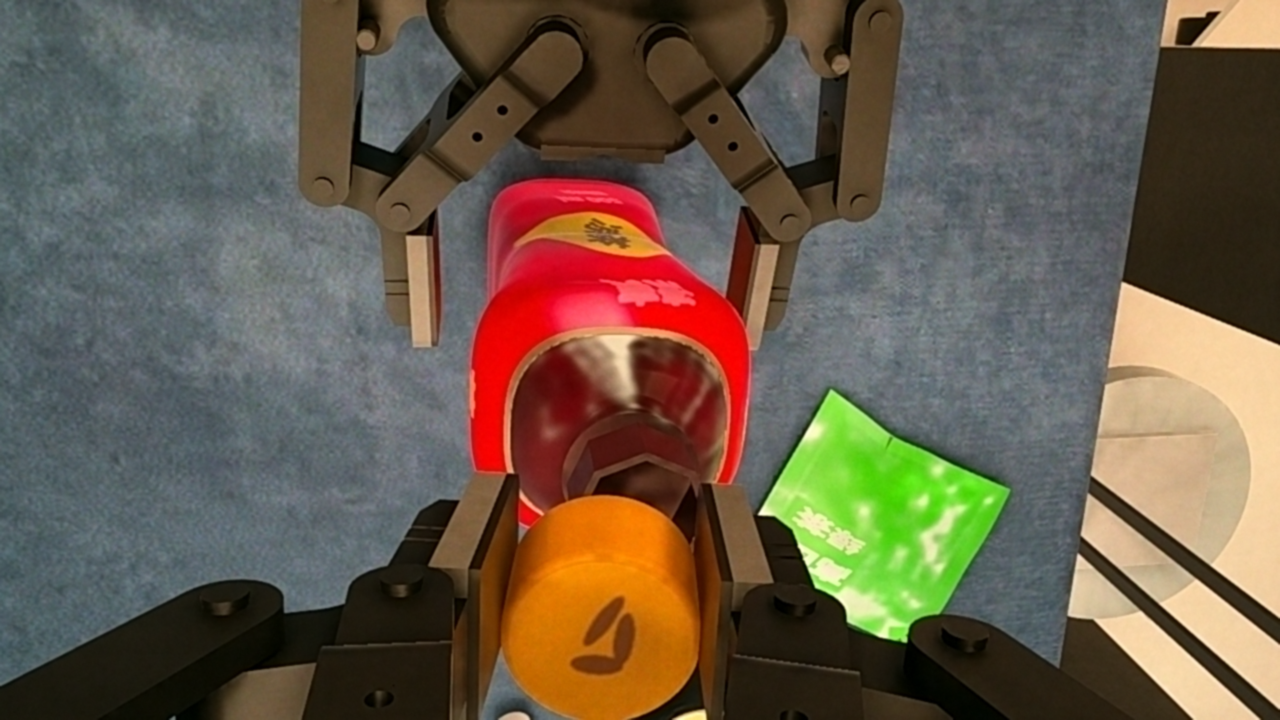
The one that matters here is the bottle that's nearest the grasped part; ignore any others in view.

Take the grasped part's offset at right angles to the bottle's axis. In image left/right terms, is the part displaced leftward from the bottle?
Yes
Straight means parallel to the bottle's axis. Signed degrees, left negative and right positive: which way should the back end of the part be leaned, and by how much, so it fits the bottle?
+7°
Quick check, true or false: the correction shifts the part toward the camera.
True
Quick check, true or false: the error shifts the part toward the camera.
False
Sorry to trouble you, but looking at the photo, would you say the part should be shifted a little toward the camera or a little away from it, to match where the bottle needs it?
toward
